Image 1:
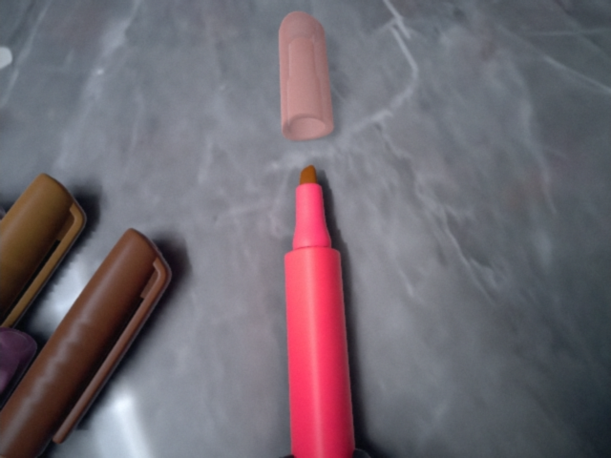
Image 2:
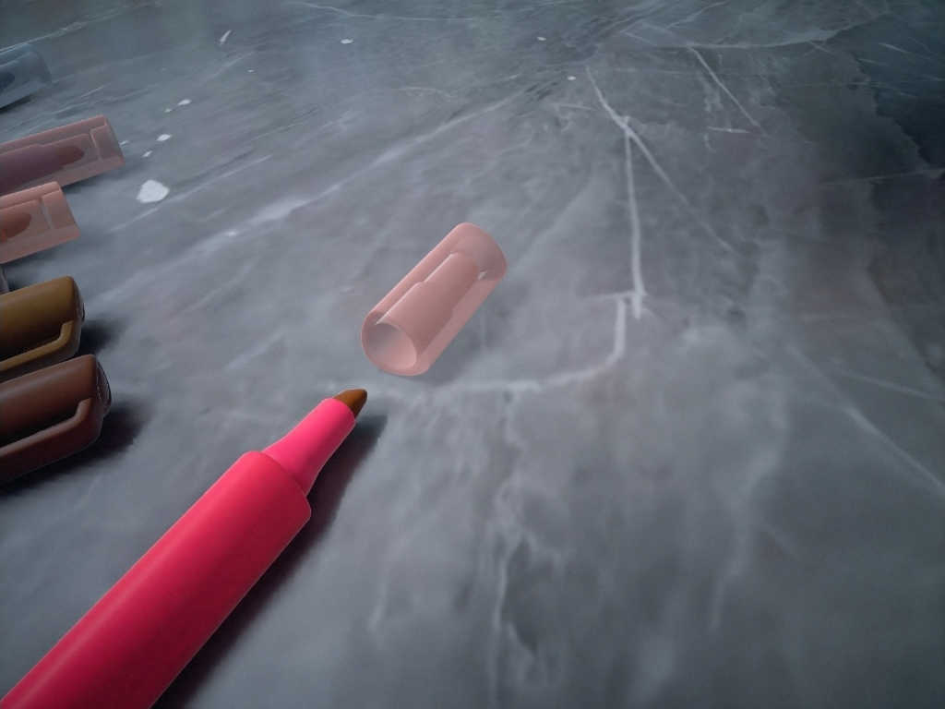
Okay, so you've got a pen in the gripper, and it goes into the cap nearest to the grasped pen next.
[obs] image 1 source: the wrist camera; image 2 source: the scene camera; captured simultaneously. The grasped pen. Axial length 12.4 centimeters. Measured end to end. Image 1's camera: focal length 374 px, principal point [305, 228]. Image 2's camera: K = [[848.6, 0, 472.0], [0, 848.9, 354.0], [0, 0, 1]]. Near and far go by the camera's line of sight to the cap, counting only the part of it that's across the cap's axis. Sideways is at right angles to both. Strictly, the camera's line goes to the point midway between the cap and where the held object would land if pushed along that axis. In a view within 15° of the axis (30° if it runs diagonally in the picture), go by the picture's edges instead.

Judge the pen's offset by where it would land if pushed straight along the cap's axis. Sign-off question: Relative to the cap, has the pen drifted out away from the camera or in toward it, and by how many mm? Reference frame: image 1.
Out away from the camera, 2.1 mm

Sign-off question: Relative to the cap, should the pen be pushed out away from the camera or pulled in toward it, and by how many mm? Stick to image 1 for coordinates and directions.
In toward the camera, 2.1 mm
